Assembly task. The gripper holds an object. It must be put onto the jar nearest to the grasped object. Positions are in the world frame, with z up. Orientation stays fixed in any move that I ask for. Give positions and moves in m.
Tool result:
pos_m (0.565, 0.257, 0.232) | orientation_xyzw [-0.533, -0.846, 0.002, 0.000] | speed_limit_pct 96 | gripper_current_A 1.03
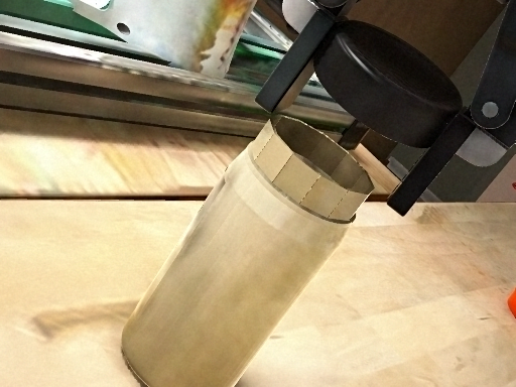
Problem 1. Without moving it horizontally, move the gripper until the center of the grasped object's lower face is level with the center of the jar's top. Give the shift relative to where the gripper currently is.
(0.000, 0.000, -0.025)

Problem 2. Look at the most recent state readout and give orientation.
[-0.533, -0.846, 0.002, 0.000]

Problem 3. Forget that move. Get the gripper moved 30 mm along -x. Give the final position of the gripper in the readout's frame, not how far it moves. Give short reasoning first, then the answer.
Now at (0.565, 0.257, 0.232)
Move by (-0.030, 0.000, 0.000)
x: 0.565 - 0.030 = 0.535
y: 0.257 + 0.000 = 0.257
z: 0.232 + 0.000 = 0.232
=> (0.535, 0.257, 0.232)
